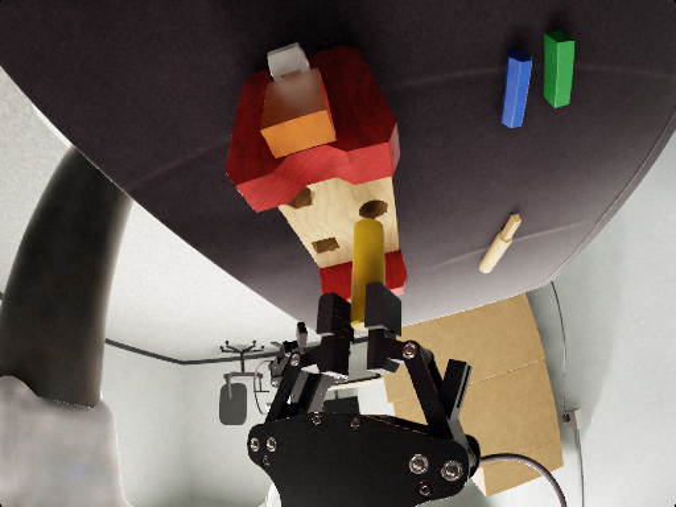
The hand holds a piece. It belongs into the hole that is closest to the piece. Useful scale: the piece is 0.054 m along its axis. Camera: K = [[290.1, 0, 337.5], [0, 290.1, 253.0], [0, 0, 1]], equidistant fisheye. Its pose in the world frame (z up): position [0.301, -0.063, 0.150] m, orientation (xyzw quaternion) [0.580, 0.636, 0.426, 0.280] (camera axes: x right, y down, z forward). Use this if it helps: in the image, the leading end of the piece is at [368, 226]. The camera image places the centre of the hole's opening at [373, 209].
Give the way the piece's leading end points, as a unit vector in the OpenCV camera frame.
[0.05, -0.86, 0.52]
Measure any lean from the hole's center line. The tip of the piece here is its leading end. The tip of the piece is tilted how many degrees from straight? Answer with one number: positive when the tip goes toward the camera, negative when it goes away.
-5°
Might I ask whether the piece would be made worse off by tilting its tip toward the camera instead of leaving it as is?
No
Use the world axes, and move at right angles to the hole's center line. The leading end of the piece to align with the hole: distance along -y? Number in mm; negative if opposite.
-4.7
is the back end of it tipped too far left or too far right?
left
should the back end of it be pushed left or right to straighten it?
right
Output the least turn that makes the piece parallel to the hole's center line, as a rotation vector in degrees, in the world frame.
[-11, 0, 0]
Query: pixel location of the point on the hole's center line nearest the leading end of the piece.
[377, 225]
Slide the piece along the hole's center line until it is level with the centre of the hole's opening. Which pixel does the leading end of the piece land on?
[364, 210]
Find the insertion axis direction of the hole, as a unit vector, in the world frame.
[0.00, 0.00, -1.00]
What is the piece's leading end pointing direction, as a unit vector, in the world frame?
[0.00, 0.19, -0.98]
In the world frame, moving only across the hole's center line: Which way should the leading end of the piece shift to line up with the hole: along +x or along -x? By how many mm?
1.1 mm -x
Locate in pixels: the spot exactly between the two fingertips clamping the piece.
[360, 297]
